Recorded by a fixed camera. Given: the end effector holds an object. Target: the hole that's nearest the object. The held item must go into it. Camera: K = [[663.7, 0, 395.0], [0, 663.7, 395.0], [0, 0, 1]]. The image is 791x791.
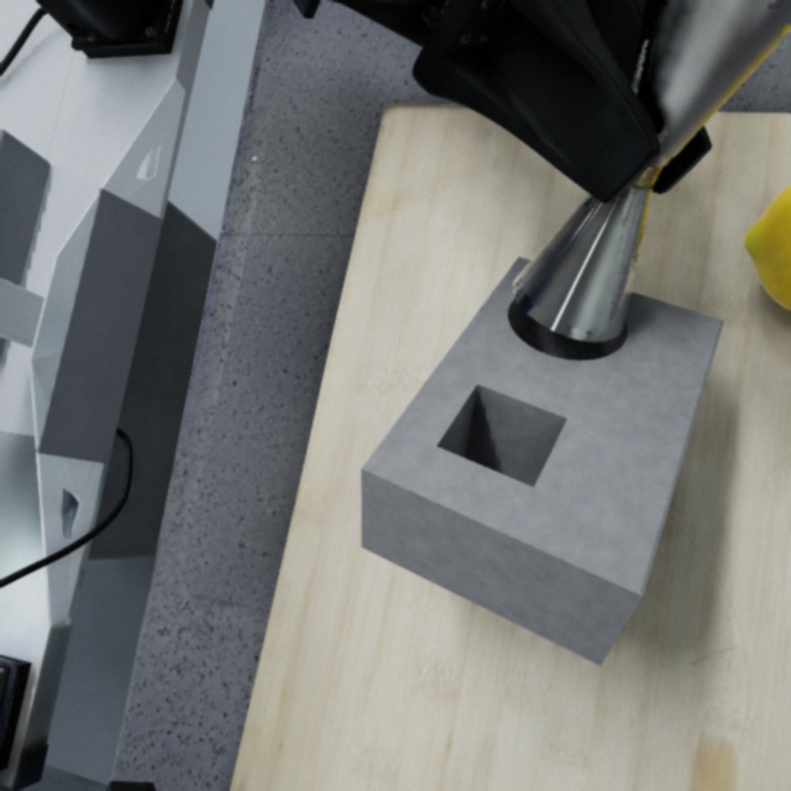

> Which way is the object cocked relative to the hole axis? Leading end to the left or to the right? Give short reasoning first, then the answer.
Leading end at (567, 304)
50 mm back along its center line: (634, 172)
If it were straight, that would be at (604, 171)
The difference has a component of 29.9 px to the right
At about 3.41 px/mm, that's 29.9 / 3.41 = 8.8 mm
Its rear end leans asin(8.8 / 50) = 10° that way, so its leading end points to the left
So: left

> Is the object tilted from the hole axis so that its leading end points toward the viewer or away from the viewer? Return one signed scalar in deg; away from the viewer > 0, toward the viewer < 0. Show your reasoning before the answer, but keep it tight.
If it were straight, the object would be seen about 55° from end-on
It's seen about 61° from end-on
Its rear end leans 61 - 55 = 6° away from the viewer, so its leading end points toward the viewer
So: -6

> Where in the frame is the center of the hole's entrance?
(567, 320)

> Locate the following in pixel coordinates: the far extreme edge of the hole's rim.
(576, 287)

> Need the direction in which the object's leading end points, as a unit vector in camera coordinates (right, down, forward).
[-0.23, 0.71, 0.66]

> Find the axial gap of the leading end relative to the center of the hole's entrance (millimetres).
5.8 mm

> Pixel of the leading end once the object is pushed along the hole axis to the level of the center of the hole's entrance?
(564, 317)
